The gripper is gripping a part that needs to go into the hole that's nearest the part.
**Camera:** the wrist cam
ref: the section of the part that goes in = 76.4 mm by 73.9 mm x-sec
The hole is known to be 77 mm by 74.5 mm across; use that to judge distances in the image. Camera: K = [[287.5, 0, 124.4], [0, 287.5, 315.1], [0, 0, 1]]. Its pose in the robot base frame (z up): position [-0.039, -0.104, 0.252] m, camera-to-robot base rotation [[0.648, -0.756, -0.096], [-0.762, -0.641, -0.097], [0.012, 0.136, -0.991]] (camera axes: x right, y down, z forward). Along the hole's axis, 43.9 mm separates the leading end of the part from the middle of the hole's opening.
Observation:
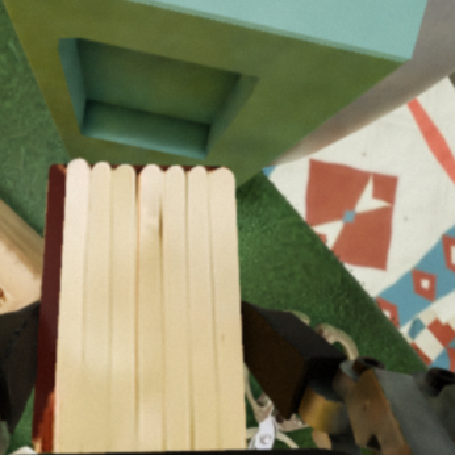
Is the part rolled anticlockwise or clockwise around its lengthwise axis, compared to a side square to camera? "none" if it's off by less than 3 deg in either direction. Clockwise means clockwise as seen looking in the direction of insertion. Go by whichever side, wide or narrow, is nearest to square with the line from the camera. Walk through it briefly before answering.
Across its leading end, its midline runs from x=60, y=207 to x=206, y=209
Square to the camera, that would run from x=62, y=211 to x=208, y=206
So it's rolled about 5° clockwise
Final answer: clockwise

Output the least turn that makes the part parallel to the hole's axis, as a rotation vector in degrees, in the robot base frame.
[8, -14, -11]

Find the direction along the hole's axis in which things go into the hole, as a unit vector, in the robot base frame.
[0.87, 0.50, 0.00]

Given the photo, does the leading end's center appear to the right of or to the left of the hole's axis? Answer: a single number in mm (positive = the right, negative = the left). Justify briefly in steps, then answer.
Leading end at x=134, y=208, hole at x=149, y=113
Gap along the axis ≈ 43.9 mm
Pushed straight in, it lands at x=150, y=118
Its miss has a component of 2.2 px to the right
Scale that way ≈ 2.04 px/mm
Offset = 2.2 / 2.04 = 1.1 mm
Final answer: 1.1

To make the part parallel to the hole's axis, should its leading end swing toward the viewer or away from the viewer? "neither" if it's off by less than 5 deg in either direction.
toward

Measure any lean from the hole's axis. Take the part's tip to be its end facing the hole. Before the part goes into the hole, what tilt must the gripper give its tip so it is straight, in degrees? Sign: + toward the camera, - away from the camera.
+17°

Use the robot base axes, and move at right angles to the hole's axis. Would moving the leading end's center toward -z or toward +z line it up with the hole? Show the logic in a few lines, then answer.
Move to the right ≈ -1.1 mm, along [0.50, -0.87, 0.00]
Move away from the viewer ≈ -3.6 mm, along [0.00, 0.00, -1.00]
z: -1.1 × 0.0 + -3.6 × -1.0 = 3.6 mm
Final answer: +z

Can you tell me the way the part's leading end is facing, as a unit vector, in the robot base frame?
[0.73, 0.63, -0.28]

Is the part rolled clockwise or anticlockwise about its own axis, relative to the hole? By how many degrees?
0 deg

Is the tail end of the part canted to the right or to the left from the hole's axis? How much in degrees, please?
right, 10 deg

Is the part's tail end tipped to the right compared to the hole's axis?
yes

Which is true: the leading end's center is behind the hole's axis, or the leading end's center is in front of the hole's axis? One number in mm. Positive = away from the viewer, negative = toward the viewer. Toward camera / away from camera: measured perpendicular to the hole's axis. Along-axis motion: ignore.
3.6

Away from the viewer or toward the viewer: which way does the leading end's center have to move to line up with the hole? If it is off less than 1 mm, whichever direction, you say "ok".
toward

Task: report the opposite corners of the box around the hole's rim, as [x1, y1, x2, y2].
[52, 31, 264, 160]

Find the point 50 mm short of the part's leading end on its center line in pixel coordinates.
x=136, y=303

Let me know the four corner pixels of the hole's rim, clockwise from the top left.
x=52, y=31, x=264, y=78, x=204, y=160, x=80, y=135

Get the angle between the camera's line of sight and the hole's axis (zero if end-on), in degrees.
62 deg

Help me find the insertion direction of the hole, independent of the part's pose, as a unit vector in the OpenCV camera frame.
[0.18, -0.98, -0.13]

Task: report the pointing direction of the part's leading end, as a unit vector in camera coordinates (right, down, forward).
[-0.01, -0.99, 0.15]

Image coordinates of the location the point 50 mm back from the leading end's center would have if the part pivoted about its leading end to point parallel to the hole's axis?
x=117, y=303
